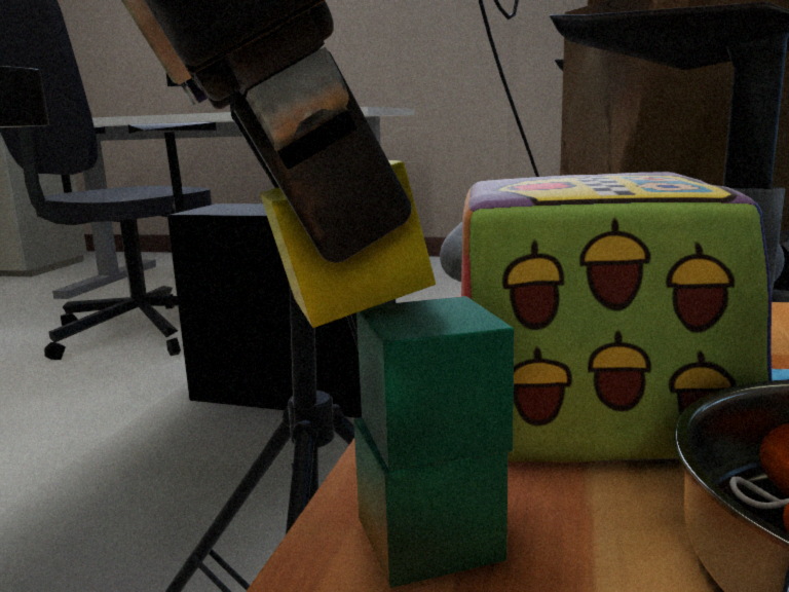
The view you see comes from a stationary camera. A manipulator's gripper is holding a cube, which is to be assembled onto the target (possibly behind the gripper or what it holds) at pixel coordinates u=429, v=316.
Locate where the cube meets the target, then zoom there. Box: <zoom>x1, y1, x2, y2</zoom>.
<zoom>160, 100, 570, 510</zoom>
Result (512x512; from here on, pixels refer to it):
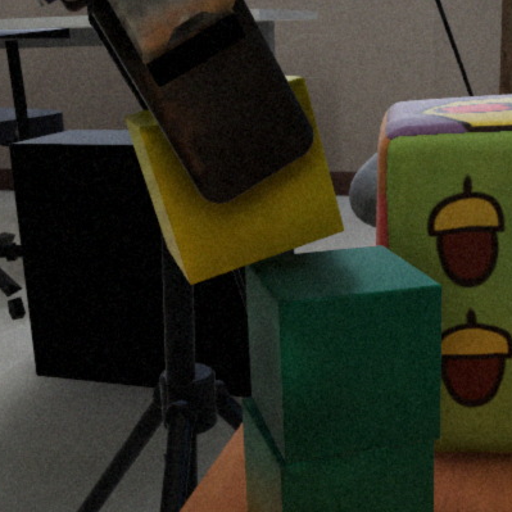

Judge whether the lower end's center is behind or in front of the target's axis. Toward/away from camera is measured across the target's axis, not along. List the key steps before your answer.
Lower end at (250, 240), target at (336, 270)
Gap along the axis ≈ 3.8 mm
Pushed straight on, it lands at (251, 259)
Its miss has a component of 13.6 px away from the viewer
Scale that way ≈ 1.47 px/mm
Offset = 13.6 / 1.47 = 9.3 mm
Answer: Behind

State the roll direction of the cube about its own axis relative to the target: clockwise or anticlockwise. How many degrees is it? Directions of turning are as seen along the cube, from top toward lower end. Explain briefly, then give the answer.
Across its lower end, its midline runs from (178, 265) to (320, 216)
Matched to the target, that would run from (177, 265) to (321, 216)
So it's rolled about 2° anticlockwise
Answer: 2 degrees anticlockwise

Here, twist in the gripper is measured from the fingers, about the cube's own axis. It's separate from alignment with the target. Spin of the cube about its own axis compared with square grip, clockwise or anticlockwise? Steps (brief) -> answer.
Across its lower end, its midline runs from (178, 265) to (320, 216)
Square in the fingers, that would run from (177, 265) to (321, 216)
So it's rolled about 2° anticlockwise
Answer: Anticlockwise

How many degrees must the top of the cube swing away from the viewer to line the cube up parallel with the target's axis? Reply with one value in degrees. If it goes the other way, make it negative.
2

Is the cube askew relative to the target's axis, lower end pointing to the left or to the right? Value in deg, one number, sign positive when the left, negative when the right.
-13

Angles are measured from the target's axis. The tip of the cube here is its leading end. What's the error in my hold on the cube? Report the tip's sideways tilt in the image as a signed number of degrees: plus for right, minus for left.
13°
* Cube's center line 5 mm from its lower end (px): (243, 216)
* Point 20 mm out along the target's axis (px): (334, 162)
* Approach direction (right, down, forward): [0.03, 0.97, 0.25]
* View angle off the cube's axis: 74 degrees
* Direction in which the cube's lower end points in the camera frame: [0.26, 0.92, 0.29]
